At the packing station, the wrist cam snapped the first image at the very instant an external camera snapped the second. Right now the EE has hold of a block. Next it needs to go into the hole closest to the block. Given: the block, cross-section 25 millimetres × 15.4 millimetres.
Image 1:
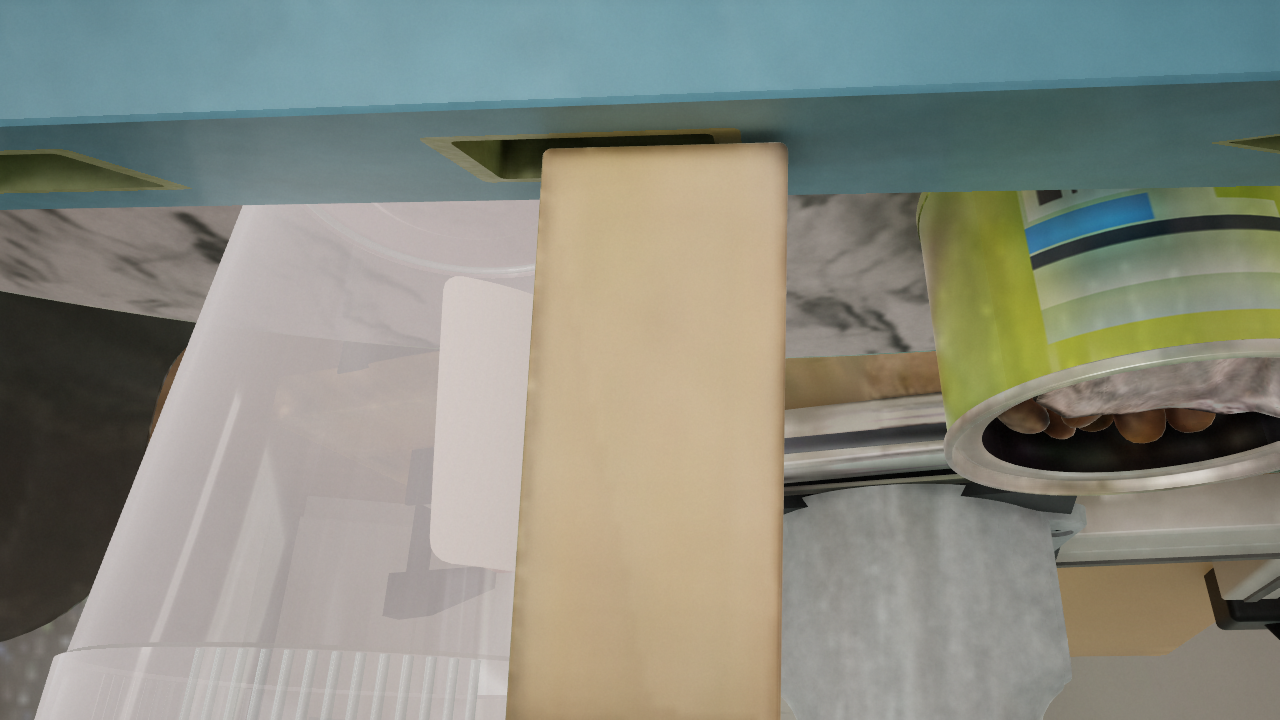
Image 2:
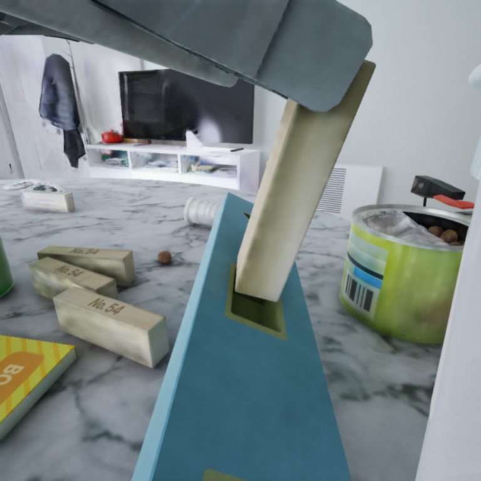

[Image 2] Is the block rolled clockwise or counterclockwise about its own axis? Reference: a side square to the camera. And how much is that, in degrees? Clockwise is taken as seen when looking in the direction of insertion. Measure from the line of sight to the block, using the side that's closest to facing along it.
12° counterclockwise

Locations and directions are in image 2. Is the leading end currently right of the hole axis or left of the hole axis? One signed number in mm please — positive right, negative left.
-4

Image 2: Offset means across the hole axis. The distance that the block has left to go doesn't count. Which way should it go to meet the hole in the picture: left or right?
Right

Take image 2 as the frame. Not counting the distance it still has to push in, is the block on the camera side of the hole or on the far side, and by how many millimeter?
On the far side, 8 mm.

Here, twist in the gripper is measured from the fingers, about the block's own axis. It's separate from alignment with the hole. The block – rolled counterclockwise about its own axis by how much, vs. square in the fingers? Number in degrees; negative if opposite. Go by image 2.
9

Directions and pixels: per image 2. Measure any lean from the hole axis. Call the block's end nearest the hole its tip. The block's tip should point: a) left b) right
a

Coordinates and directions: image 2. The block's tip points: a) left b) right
b
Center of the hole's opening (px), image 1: (594, 159)
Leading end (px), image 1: (671, 172)
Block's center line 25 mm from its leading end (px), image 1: (662, 400)
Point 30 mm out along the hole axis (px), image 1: (591, 426)
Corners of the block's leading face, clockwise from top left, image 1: (541, 145), (788, 138), (786, 196), (576, 199)
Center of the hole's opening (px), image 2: (256, 296)
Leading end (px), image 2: (255, 278)
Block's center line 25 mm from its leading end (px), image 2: (276, 218)
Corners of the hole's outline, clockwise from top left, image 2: (235, 267), (275, 284), (281, 333), (230, 312)
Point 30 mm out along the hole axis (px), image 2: (299, 226)
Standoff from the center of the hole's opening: 2 mm
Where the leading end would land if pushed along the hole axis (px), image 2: (253, 282)
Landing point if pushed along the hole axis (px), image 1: (671, 154)

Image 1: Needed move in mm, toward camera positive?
-3 mm

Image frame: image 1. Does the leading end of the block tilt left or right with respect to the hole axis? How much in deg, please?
2° right

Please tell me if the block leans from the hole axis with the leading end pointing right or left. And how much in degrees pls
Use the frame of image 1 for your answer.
2° right
